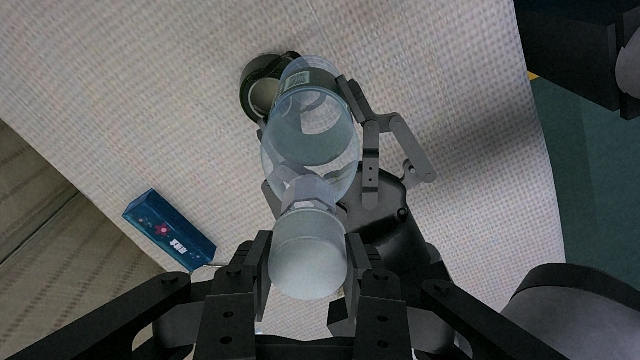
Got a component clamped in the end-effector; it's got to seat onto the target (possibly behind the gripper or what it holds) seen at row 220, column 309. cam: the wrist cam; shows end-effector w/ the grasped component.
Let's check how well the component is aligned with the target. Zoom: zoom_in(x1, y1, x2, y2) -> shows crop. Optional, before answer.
zoom_in(230, 190, 350, 310)
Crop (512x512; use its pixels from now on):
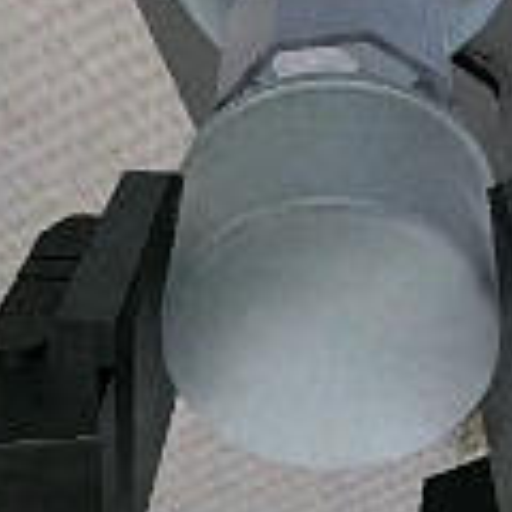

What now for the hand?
Swing the component's back end 6 degrees farther from the camera, pivoting on its leading end. Shift the component 4.5 mm closer to the camera. Then push it straight on.

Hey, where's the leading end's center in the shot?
[335, 207]

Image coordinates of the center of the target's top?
[338, 132]

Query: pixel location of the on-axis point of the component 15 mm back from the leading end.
[332, 300]

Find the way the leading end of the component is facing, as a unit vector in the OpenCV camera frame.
[-0.01, -0.44, 0.90]

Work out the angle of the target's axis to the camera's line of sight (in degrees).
39

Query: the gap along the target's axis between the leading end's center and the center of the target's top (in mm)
7.2
